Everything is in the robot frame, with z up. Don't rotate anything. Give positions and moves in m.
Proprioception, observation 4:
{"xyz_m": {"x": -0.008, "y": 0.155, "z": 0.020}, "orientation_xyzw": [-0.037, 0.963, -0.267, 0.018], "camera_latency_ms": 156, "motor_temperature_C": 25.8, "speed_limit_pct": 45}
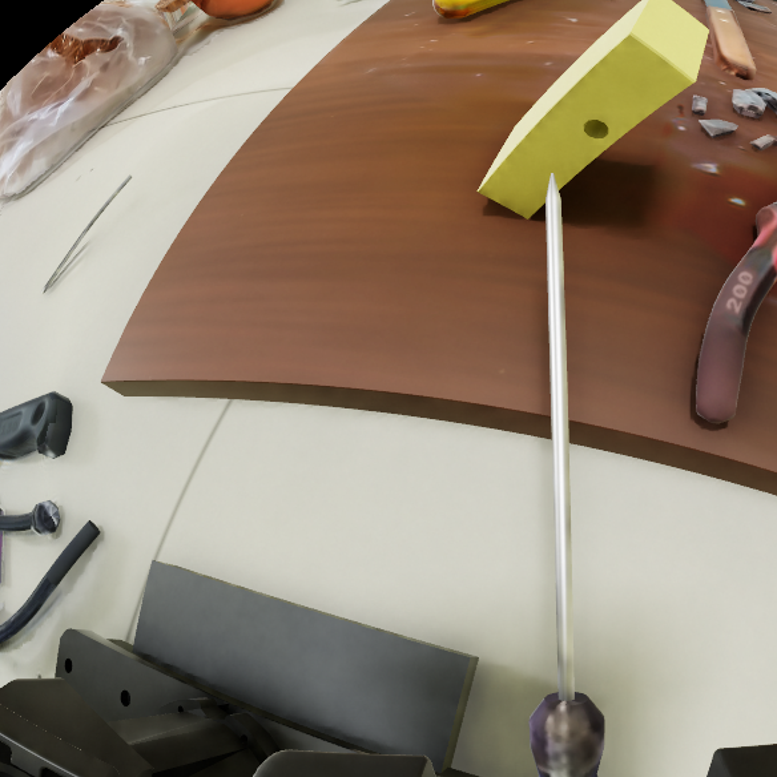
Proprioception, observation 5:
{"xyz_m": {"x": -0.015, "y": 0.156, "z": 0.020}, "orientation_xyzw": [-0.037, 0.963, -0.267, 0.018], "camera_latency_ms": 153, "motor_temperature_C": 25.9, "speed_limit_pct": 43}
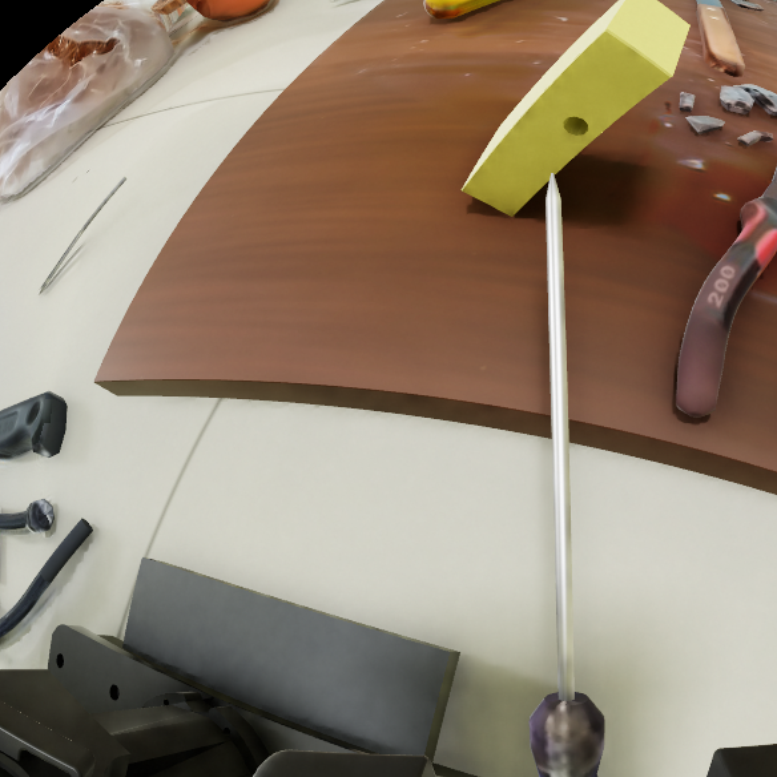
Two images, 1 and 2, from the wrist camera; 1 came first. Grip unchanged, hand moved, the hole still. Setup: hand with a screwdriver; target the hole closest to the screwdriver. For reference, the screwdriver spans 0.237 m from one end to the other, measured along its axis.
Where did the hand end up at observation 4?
{"x": -0.008, "y": 0.155, "z": 0.020}
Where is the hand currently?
{"x": -0.015, "y": 0.156, "z": 0.020}
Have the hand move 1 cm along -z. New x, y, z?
{"x": -0.015, "y": 0.156, "z": 0.010}
